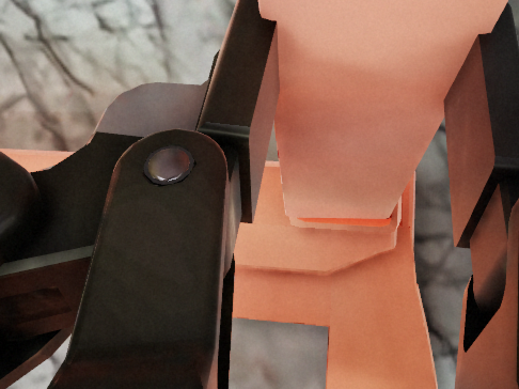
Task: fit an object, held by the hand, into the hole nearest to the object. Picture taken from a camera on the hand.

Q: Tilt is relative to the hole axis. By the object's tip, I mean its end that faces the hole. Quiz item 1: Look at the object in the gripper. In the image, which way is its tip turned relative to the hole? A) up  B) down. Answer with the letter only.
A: B

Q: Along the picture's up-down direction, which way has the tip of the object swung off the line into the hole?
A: Downward

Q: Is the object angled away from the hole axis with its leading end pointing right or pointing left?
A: left

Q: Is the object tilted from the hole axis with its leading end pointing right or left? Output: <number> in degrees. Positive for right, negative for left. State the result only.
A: -13

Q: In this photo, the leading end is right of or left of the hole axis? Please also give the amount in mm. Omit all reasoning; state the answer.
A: 0.4 mm right

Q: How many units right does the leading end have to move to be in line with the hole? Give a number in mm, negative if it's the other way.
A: -0.4

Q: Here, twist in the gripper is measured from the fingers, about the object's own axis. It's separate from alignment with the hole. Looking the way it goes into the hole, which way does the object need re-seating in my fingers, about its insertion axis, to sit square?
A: Clockwise

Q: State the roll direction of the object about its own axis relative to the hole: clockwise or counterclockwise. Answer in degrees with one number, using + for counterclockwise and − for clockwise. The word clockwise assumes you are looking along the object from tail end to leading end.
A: +4

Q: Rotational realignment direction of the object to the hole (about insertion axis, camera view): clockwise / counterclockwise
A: clockwise

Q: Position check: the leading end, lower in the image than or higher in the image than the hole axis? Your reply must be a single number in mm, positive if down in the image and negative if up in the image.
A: -3.3

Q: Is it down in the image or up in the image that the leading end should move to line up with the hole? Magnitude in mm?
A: 3.3 mm down
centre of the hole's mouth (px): (343, 196)
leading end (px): (338, 189)
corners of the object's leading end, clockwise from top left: (288, 161), (388, 163), (390, 219), (284, 217)
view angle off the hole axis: 11°

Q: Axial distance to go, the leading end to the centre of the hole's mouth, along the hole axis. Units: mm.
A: Can't tell exactly from nearly end-on: roughly 3 to 24 mm. A side view would settle it.
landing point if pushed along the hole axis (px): (344, 187)
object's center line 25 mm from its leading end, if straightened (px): (322, 194)
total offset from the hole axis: 3.4 mm
